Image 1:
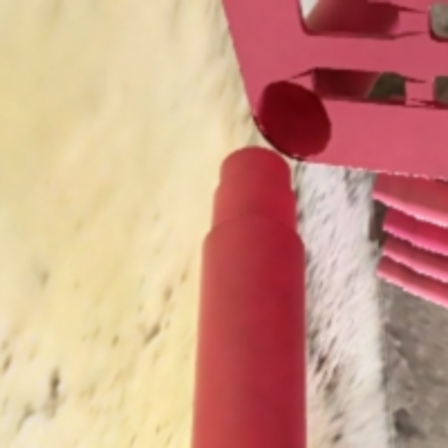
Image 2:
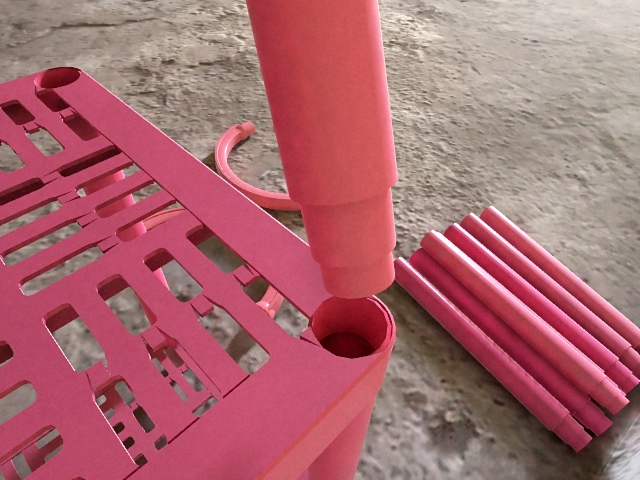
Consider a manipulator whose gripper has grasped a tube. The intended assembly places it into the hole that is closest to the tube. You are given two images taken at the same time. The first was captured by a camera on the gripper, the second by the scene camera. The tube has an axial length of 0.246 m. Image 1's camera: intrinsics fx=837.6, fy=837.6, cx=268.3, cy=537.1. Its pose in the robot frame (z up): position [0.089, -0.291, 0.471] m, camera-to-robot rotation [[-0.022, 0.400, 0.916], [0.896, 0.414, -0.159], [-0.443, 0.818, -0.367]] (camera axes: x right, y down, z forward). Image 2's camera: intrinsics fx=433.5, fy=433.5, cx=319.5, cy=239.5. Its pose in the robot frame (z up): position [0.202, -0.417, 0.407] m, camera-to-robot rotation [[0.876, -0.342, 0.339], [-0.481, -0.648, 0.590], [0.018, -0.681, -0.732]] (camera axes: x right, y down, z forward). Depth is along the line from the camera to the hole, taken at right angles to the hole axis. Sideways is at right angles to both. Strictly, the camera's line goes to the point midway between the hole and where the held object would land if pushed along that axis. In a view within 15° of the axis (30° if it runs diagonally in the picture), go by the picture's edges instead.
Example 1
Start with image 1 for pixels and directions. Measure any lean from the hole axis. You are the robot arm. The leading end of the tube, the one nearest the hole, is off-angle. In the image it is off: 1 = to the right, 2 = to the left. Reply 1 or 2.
2
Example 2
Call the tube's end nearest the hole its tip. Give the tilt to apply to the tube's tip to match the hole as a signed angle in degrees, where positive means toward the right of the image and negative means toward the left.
+23°
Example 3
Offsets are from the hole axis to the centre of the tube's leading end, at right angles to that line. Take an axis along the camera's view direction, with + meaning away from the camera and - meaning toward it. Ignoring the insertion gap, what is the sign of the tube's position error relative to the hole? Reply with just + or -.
+
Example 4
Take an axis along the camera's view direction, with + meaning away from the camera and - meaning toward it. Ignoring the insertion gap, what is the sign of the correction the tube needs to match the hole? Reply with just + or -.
-
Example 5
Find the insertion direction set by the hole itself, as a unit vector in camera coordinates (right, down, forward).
[0.44, -0.82, 0.37]
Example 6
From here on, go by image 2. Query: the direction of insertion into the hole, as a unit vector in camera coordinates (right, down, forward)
[-0.02, 0.68, 0.73]
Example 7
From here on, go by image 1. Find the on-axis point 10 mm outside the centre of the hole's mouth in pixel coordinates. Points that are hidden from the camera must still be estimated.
(276, 145)
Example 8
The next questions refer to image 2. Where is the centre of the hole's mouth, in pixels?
(349, 324)
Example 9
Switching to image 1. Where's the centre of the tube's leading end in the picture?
(255, 175)
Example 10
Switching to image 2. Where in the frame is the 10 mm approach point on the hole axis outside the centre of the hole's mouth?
(352, 304)
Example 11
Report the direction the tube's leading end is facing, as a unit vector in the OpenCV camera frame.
[0.18, 0.90, 0.40]
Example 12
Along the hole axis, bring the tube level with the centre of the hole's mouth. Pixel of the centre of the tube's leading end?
(352, 324)
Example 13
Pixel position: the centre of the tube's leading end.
(358, 278)
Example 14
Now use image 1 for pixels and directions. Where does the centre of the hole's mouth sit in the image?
(293, 119)
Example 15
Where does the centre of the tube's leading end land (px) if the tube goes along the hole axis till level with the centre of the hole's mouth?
(292, 121)
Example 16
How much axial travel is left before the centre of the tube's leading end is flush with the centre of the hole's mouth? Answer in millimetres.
21.2 mm
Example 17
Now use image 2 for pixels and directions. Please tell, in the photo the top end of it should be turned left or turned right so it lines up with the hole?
right
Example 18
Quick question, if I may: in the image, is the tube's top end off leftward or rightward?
It is off 15° leftward.
